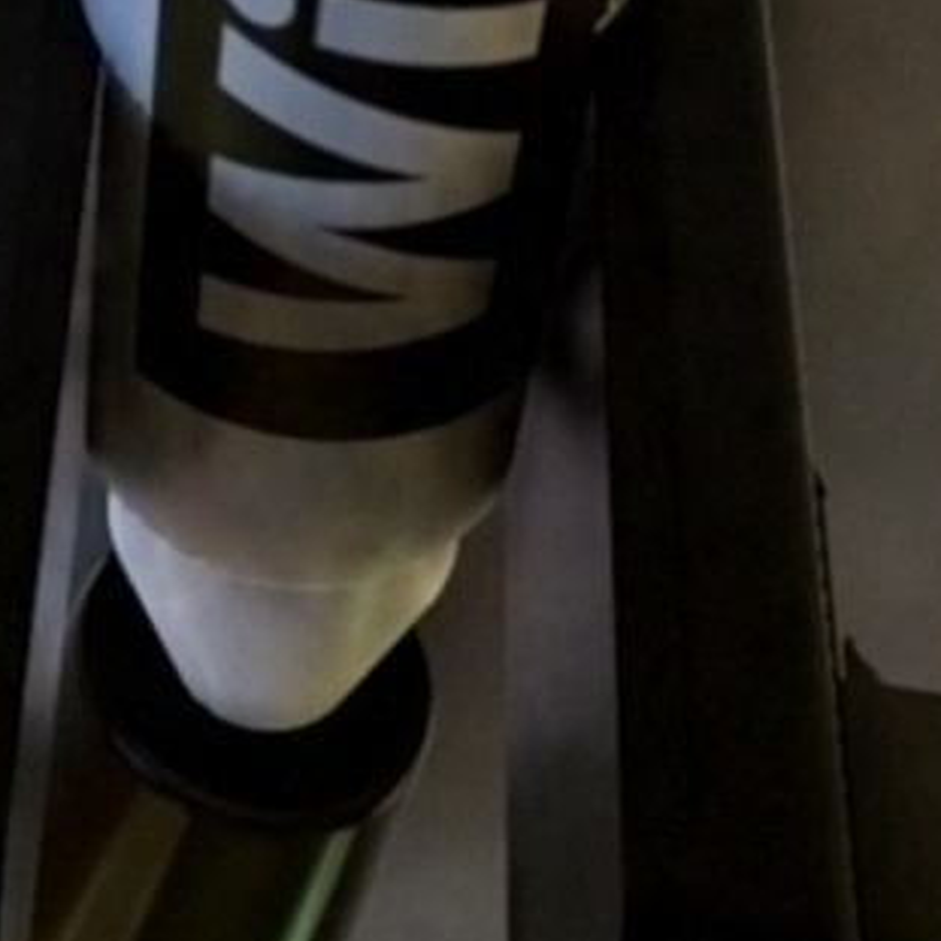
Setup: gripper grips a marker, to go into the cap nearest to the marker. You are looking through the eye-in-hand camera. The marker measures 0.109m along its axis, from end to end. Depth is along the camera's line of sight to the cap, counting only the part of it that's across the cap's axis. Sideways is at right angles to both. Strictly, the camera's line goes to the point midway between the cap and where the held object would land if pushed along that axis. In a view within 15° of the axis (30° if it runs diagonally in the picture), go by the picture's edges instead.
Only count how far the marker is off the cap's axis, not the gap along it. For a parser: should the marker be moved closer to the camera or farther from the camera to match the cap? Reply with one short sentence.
It should be moved farther from the camera.
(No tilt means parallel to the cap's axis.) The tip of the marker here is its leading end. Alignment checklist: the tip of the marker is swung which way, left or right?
right
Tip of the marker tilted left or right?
Right
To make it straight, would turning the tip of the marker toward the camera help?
Yes
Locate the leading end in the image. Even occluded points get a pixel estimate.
(266, 647)
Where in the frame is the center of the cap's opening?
(258, 657)
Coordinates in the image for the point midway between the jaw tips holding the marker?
(331, 69)
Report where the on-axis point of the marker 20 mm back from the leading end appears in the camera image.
(304, 350)
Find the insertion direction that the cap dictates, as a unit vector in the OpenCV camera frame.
[-0.26, 0.78, 0.57]
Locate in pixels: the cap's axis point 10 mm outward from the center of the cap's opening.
(324, 515)
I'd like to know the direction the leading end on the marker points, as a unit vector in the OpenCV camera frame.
[-0.06, 0.77, 0.63]
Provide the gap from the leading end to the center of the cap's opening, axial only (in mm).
1.8
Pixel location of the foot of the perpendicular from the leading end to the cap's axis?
(269, 634)
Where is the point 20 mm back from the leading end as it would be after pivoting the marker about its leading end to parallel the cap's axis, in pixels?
(406, 341)
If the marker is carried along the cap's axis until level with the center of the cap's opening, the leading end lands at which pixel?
(255, 671)
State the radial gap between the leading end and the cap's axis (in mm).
0.7
